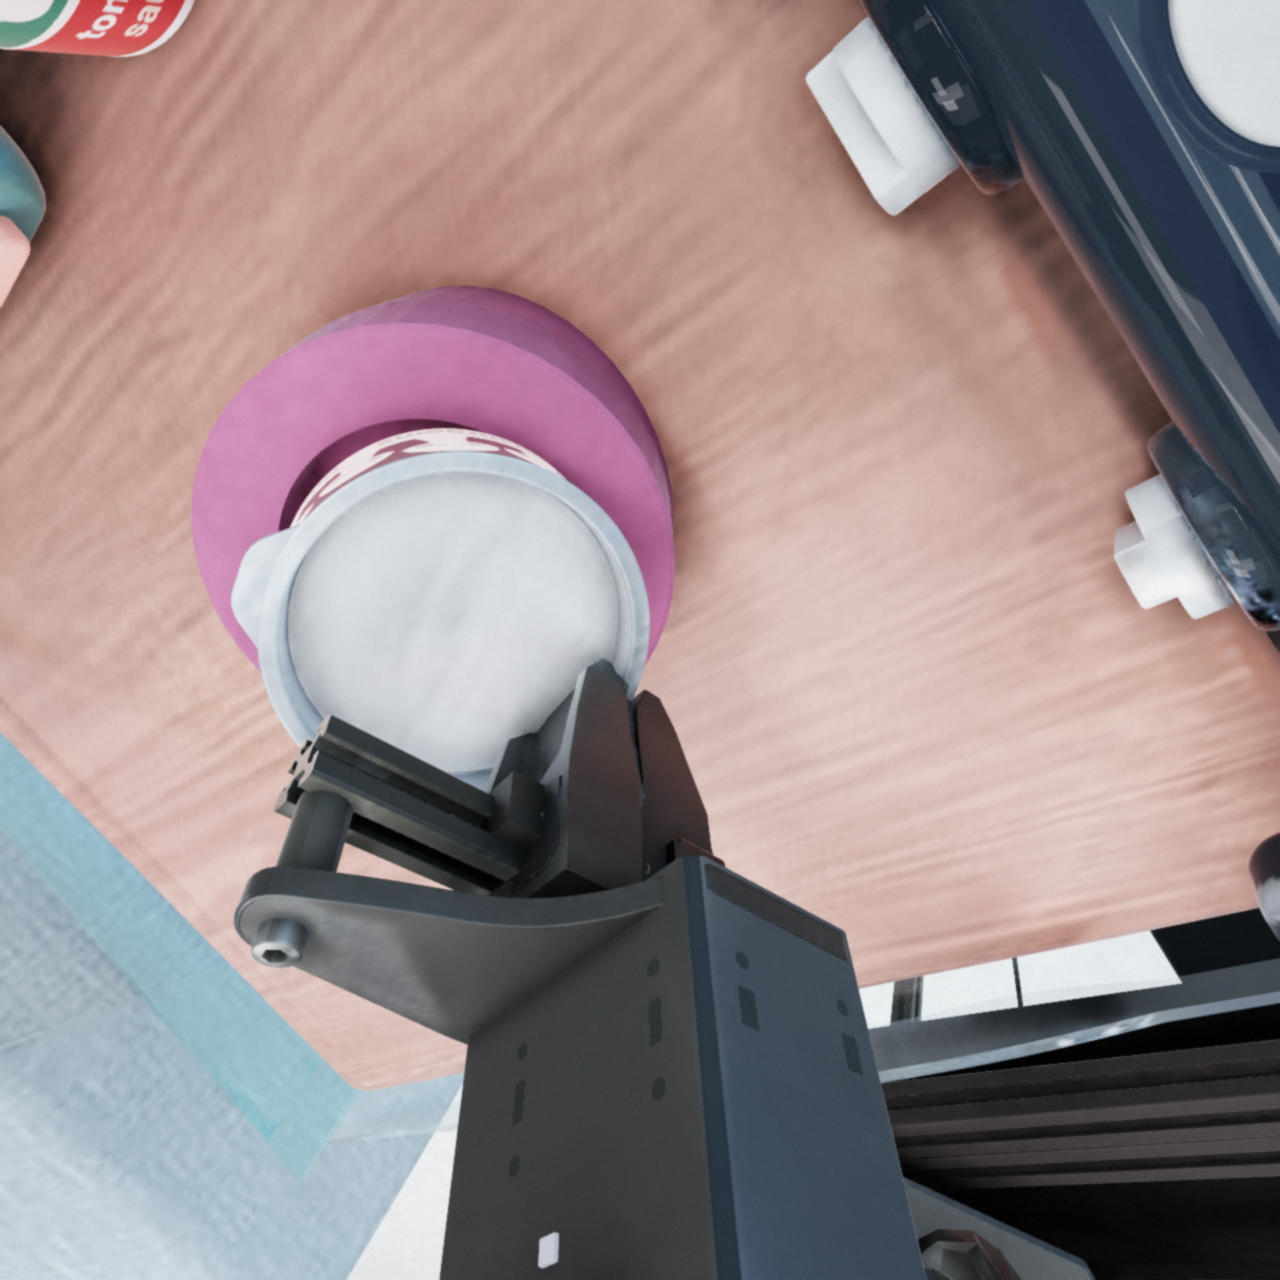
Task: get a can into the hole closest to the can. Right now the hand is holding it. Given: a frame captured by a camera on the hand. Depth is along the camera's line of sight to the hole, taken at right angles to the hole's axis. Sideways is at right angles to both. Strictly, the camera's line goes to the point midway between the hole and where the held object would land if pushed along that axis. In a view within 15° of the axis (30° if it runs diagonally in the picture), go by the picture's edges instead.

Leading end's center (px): (450, 589)
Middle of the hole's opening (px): (436, 571)
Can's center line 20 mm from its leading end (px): (458, 621)
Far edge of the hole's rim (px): (390, 687)
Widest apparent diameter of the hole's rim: 320 px
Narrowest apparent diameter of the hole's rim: 270 px
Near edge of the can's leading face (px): (504, 438)
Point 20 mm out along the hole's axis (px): (417, 616)
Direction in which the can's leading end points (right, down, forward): [-0.26, -0.35, 0.90]
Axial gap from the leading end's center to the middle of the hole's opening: 12 mm
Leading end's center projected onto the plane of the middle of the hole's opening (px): (460, 563)
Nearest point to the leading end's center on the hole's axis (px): (425, 597)
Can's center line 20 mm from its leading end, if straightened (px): (431, 640)
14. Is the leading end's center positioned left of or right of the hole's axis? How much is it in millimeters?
4 mm right
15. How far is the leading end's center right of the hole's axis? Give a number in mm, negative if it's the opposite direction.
4
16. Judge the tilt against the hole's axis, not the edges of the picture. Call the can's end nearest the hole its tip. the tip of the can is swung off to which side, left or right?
left
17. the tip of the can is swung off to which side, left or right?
left
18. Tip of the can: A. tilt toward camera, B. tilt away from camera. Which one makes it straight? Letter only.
A
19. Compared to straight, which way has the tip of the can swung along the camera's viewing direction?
Away from the camera
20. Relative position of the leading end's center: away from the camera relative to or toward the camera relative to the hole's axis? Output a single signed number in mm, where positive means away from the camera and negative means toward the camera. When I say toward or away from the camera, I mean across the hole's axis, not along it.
-4
